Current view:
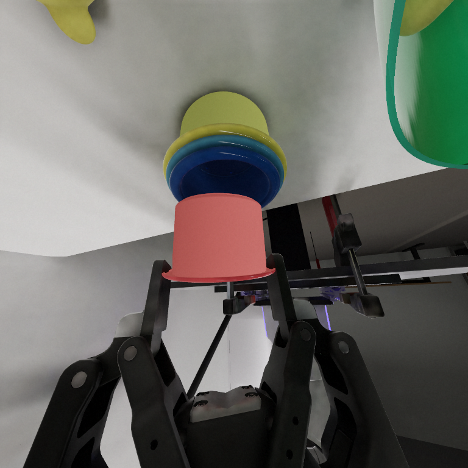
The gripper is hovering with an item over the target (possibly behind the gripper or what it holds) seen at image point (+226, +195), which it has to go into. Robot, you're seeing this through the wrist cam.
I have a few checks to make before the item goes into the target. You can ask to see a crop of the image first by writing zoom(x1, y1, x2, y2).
zoom(110, 90, 330, 310)
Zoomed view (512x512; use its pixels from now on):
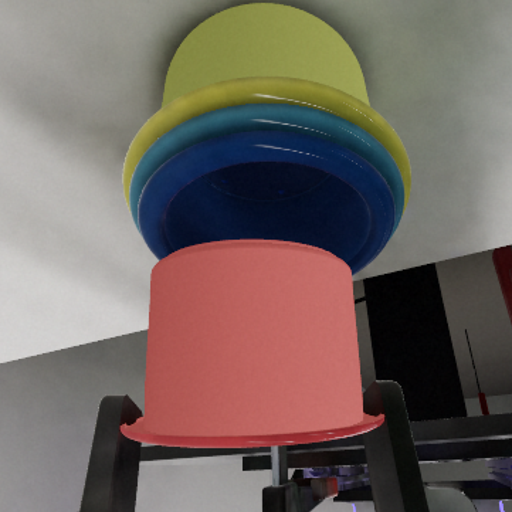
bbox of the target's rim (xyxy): [160, 163, 374, 292]
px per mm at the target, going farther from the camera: 1.9
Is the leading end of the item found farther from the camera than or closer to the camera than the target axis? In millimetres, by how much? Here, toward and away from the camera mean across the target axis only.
closer, 0.1 mm
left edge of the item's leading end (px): (158, 272)
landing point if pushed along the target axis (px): (253, 244)
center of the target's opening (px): (269, 244)
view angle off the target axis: 56°
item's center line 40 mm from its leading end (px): (256, 410)
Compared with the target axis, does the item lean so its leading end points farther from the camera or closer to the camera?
closer
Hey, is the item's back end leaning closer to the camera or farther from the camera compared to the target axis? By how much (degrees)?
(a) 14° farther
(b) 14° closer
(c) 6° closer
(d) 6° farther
a
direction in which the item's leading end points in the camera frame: [-0.03, -0.99, 0.11]
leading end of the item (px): (253, 271)
